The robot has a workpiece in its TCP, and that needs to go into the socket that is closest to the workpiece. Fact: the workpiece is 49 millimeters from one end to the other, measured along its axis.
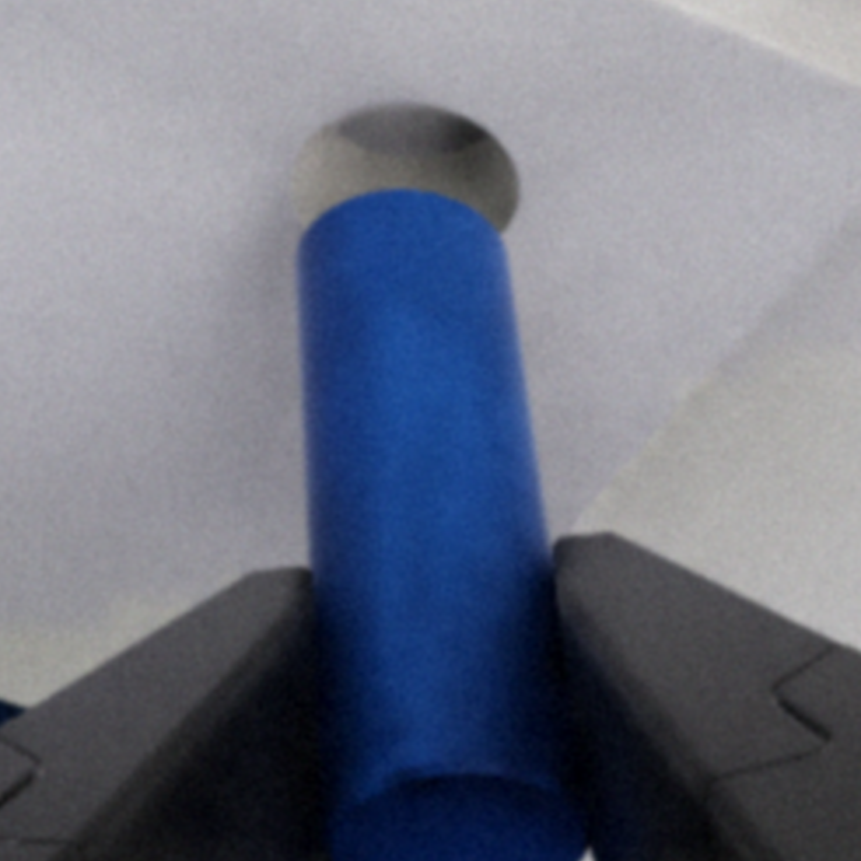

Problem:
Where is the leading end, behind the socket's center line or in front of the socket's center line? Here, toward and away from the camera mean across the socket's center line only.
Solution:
In front
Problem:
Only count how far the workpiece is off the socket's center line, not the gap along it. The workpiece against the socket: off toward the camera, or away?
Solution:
toward the camera
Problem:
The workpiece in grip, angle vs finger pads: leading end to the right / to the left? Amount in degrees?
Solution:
Left, 1°
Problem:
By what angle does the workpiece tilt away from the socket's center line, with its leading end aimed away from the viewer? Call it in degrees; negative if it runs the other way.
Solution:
1
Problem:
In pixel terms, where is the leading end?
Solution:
[401, 262]
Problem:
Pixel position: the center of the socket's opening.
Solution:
[404, 191]
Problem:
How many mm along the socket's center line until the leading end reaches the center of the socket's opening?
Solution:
9.8 mm
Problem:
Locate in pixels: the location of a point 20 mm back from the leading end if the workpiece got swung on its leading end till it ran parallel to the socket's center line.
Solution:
[387, 470]
